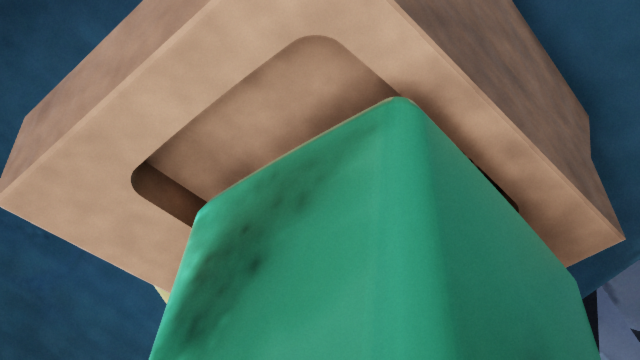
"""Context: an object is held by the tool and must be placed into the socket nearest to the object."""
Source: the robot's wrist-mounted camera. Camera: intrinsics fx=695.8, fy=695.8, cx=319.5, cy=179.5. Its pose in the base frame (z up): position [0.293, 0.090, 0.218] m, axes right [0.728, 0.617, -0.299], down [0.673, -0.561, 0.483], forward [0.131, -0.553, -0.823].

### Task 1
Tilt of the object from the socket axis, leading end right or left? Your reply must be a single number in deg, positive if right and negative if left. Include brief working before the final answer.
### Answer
Leading end at (391, 236)
20 mm back along its center line: (392, 308)
If it were straight, that would be at (400, 308)
The difference has a component of 8.9 px left
At about 4.71 px/mm, that's 8.9 / 4.71 = 1.9 mm
Its tail end leans asin(1.9 / 20) = 5° that way, so its leading end points right
Answer: 5
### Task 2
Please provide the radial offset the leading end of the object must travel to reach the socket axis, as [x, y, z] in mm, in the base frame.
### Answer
[-13.0, -3.7, 6.0]
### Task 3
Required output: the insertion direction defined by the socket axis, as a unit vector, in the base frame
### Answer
[-0.42, 0.00, -0.91]
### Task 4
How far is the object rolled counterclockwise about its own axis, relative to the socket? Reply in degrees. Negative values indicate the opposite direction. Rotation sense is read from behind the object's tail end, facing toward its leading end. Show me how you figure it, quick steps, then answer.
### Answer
Across its leading end, its midline runs from (300, 276) to (498, 187)
Matched to the socket, that would run from (304, 279) to (495, 183)
So it's rolled about 3° clockwise
Answer: -3
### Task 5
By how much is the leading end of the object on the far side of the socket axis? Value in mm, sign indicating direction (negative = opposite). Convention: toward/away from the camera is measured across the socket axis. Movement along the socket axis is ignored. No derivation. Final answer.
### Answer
7.4
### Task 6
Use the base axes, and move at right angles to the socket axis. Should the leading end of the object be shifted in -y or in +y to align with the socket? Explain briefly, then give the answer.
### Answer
Move right ≈ -12.9 mm, along [0.65, 0.70, -0.30]
Move away from the camera ≈ -7.4 mm, along [0.63, -0.72, -0.29]
y: -12.9 × 0.7 + -7.4 × -0.72 = -3.7 mm
Answer: -y
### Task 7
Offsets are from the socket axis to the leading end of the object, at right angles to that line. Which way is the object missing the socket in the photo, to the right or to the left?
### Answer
It's missing it to the right.
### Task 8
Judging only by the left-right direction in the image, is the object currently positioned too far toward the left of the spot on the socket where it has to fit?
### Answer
No
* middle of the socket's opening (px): (331, 199)
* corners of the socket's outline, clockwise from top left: (114, 182), (317, 18), (532, 215), (341, 316)
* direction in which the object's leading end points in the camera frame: [0.06, -0.72, 0.69]
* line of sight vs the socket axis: 48°
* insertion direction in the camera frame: [-0.03, -0.72, 0.69]
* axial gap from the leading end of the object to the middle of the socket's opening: 6.4 mm
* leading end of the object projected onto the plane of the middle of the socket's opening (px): (388, 215)
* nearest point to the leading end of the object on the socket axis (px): (333, 220)
